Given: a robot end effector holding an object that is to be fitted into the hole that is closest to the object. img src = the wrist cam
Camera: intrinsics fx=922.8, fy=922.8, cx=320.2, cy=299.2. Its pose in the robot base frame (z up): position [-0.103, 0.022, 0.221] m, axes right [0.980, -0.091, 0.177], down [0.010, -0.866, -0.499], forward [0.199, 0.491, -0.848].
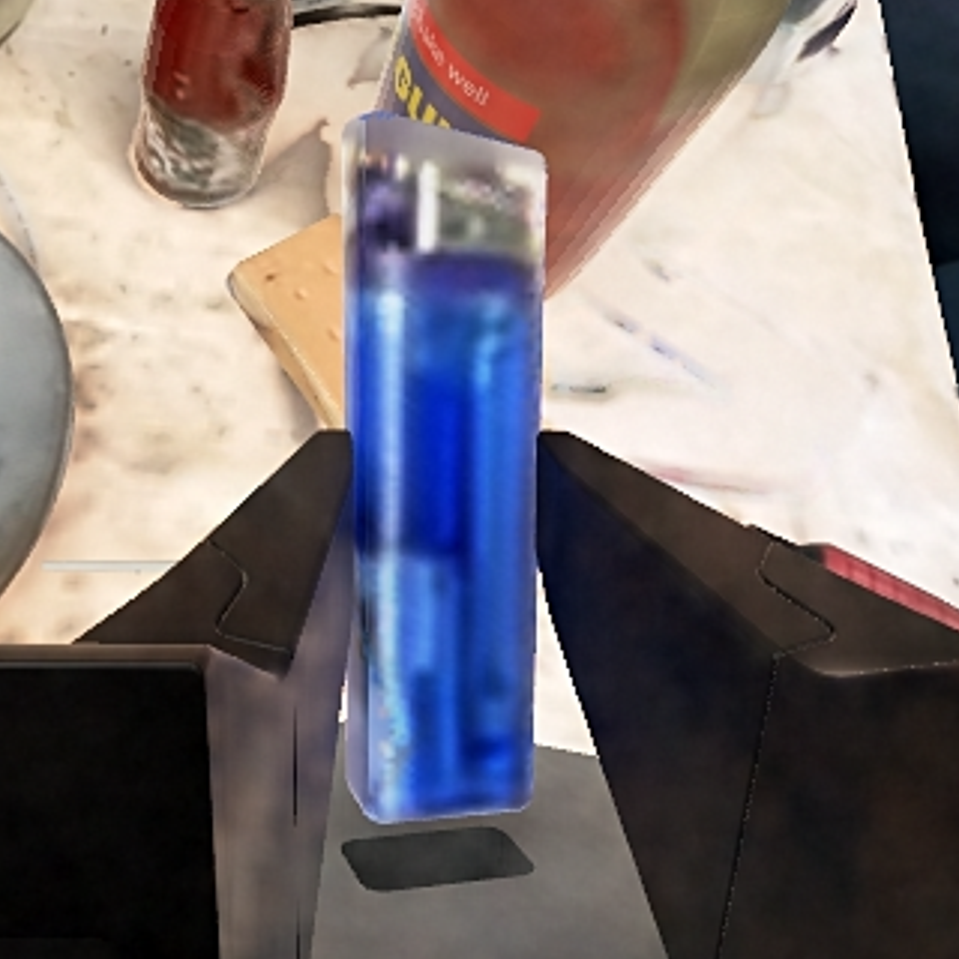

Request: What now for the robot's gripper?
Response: Twist the object 2° counterclockwise, as seen from its tail end. Then slide it straight in.

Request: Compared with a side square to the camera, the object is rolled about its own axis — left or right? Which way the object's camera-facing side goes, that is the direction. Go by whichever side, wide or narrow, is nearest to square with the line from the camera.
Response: right

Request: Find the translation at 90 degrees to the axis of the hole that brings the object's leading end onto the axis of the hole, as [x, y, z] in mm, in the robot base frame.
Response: [0.2, 0.3, -0.4]

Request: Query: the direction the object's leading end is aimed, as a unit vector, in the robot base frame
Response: [0.03, -0.83, -0.56]

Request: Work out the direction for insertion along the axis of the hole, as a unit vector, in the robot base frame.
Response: [0.00, -0.82, -0.57]

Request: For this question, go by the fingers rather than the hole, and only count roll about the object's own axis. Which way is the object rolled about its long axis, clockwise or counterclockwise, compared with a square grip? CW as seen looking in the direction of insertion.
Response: counterclockwise

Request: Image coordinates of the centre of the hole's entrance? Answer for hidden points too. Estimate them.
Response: (436, 857)

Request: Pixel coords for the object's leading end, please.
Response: (438, 802)

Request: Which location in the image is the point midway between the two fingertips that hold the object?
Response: (429, 471)

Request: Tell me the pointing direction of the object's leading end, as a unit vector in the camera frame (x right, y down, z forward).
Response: [0.00, 1.00, 0.07]

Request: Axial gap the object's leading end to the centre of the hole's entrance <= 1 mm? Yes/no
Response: no

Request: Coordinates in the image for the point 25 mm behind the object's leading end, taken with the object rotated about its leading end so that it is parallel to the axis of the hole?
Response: (445, 602)

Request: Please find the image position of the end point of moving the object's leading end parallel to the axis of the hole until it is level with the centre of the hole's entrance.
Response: (436, 859)
